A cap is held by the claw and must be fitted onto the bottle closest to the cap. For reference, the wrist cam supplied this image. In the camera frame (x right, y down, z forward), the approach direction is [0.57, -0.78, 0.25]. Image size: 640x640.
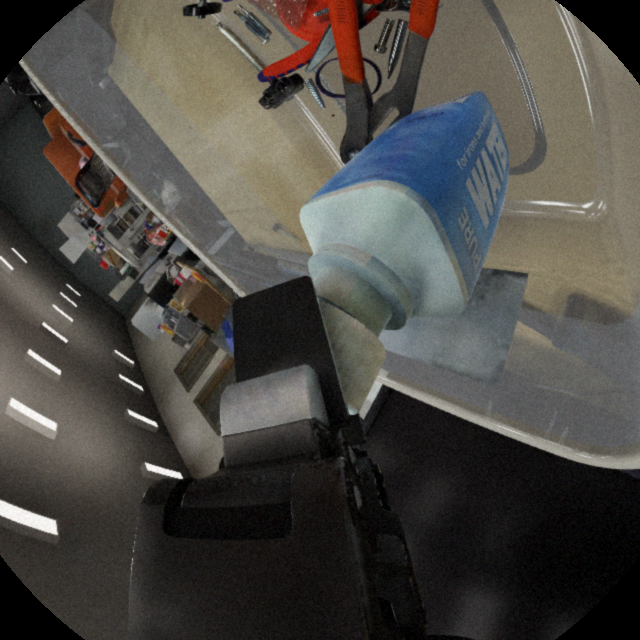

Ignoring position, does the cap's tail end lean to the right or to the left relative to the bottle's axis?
Right
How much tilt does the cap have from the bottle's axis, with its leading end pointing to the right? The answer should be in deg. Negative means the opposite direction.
-6
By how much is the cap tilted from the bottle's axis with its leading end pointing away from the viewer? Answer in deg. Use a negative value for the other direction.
4
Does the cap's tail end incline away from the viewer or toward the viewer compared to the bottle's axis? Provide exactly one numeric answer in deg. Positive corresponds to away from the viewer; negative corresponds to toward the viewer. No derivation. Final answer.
-4
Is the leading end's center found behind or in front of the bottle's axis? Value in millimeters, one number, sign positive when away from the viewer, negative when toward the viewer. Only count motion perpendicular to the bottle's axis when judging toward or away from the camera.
1.7
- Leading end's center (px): x=328, y=330
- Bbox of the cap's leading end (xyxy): [273, 291, 386, 362]
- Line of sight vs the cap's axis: 72 deg
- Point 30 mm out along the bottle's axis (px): x=280, y=399
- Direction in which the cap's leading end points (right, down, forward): [0.47, -0.82, 0.33]
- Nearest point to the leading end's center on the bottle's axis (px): x=330, y=330
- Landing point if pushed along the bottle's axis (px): x=334, y=322
